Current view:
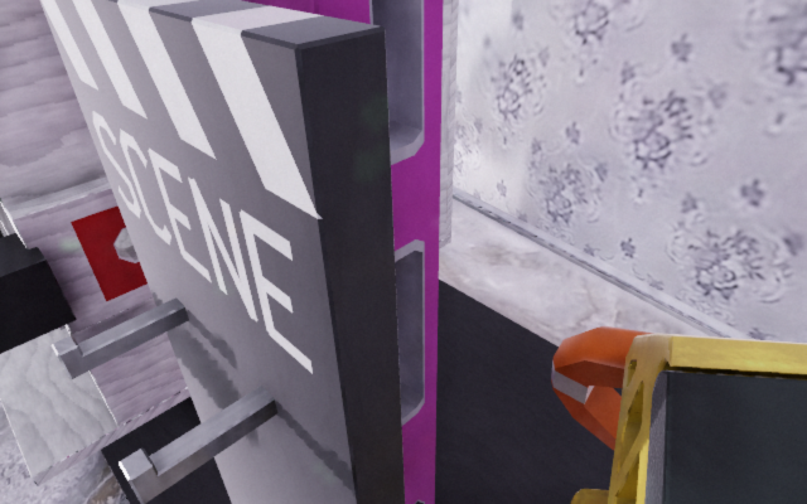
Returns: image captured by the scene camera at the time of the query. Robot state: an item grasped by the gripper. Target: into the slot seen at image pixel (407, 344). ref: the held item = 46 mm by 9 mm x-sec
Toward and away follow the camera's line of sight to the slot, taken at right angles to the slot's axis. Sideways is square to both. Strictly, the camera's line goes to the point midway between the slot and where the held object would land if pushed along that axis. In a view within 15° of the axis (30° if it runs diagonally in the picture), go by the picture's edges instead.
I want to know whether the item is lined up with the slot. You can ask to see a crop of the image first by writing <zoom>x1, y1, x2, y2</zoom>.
<zoom>280, 124, 660, 504</zoom>
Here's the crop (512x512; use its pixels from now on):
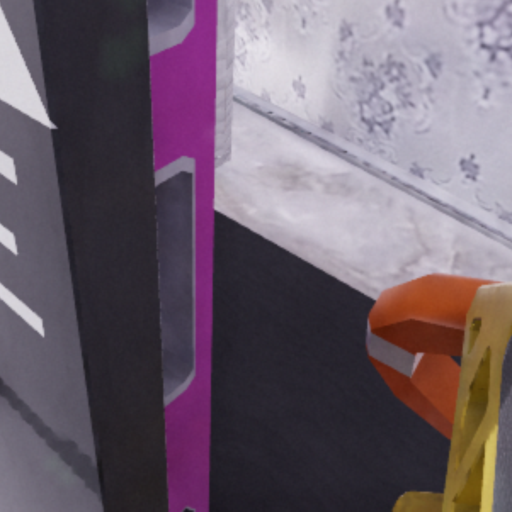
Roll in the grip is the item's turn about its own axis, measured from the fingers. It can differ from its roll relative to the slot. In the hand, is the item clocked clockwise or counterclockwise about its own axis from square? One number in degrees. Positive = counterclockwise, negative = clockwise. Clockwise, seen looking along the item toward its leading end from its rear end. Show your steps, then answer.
Across its leading end, its midline runs from (361, 339) to (385, 298)
Square in the fingers, that would run from (362, 334) to (384, 303)
So it's rolled about 20° counterclockwise
So: +20
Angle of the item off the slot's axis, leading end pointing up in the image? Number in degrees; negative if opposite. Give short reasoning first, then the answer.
Leading end at (373, 318)
10 mm back along its center line: (430, 348)
If it were straight, that would be at (428, 350)
The difference has a component of 3.6 px up in the image
At about 6.11 px/mm, that's 3.6 / 6.11 = 0.6 mm
Its rear end leans asin(0.6 / 10) = 3° that way, so its leading end points down in the image
So: -3
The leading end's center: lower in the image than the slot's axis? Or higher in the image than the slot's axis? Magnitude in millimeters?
14.7 mm higher
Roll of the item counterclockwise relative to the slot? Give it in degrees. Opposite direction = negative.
+19
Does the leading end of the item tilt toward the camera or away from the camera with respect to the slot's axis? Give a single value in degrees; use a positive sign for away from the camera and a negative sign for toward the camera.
-7
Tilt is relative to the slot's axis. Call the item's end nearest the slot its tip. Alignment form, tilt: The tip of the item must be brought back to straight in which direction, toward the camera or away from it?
The tip must be brought back 7° away from the camera.
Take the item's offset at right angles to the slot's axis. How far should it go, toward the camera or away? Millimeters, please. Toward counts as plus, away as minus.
+21.9 mm
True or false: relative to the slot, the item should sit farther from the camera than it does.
False
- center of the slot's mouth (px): (171, 296)
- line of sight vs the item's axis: 81 degrees
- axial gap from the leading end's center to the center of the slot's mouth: 23.3 mm
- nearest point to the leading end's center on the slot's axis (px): (286, 375)
